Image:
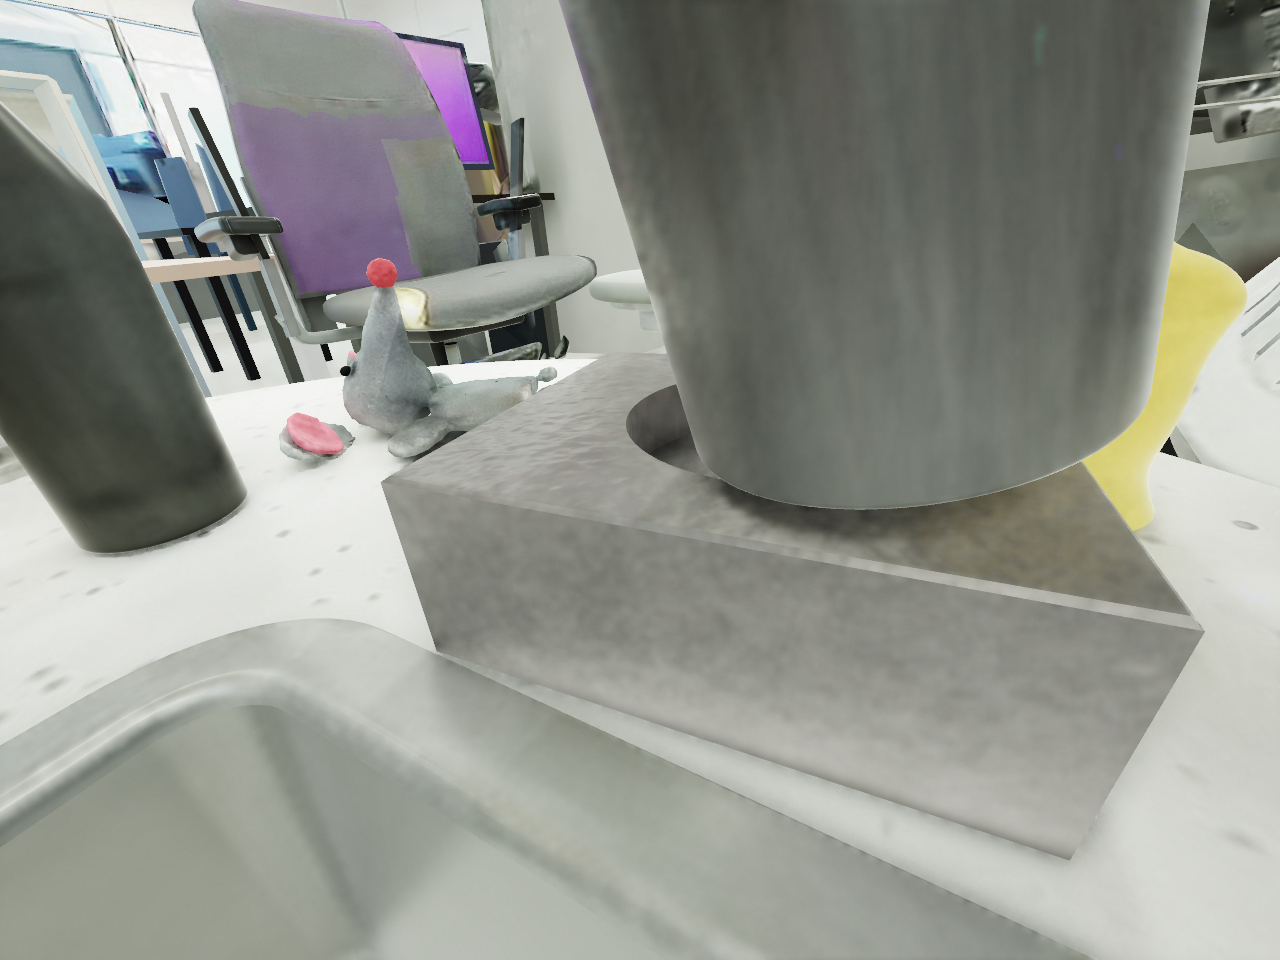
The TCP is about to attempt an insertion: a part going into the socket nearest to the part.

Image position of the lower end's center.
[882, 397]
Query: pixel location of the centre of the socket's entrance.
[777, 413]
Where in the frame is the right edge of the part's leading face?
[1135, 359]
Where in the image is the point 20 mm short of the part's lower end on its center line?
[862, 207]
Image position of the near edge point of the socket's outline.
[755, 484]
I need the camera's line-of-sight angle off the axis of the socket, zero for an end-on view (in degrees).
69.6
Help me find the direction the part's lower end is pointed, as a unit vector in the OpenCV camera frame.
[0.31, 0.83, 0.46]
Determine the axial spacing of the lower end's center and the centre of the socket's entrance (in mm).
7.7
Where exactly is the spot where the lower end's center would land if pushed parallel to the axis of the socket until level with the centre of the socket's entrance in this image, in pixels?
[872, 459]
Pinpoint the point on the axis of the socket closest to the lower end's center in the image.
[781, 362]
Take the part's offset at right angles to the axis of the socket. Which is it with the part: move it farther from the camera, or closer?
Move it farther from the camera, 13.7 mm.
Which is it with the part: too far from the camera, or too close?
Too close to the camera, 13.7 mm.
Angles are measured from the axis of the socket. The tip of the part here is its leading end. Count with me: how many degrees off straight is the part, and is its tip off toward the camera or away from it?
6.5 degrees, away from the camera.
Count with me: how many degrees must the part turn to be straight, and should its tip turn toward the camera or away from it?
6.5 degrees, toward the camera.
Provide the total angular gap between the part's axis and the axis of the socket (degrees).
14.8
